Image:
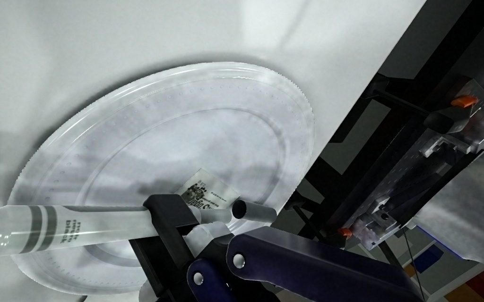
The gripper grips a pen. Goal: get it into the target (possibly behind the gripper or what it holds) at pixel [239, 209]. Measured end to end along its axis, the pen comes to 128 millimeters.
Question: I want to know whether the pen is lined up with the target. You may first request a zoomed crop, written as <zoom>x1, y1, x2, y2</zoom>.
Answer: <zoom>180, 160, 280, 260</zoom>
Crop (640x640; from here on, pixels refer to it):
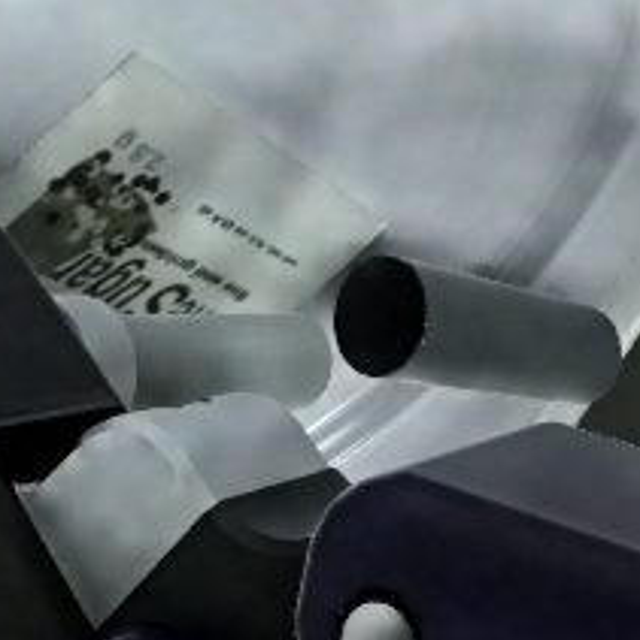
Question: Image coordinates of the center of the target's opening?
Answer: [379, 315]
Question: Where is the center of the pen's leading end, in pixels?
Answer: [292, 361]
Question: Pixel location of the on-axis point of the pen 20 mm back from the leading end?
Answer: [184, 367]
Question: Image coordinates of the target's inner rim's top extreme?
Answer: [389, 256]
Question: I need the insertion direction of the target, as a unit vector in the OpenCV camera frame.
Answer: [0.62, 0.31, 0.73]
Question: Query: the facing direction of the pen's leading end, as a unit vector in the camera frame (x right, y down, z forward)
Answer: [0.49, 0.21, 0.85]
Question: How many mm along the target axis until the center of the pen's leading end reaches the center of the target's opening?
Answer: 12 mm
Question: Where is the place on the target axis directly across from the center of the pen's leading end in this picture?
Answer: [313, 302]
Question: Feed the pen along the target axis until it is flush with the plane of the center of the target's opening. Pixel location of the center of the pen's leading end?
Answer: [358, 371]
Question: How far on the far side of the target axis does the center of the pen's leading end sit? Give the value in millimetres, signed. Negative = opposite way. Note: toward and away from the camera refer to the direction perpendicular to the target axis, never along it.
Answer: 2
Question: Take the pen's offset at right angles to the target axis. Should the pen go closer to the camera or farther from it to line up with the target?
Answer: Closer
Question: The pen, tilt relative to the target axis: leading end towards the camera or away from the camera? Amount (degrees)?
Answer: 10° away
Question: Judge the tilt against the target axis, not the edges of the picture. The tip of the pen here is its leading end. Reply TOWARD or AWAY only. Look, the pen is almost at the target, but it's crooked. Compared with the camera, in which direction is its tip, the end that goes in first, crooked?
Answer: AWAY
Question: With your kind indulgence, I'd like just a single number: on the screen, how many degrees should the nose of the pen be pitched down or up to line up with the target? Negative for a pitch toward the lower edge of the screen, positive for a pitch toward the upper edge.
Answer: -6°
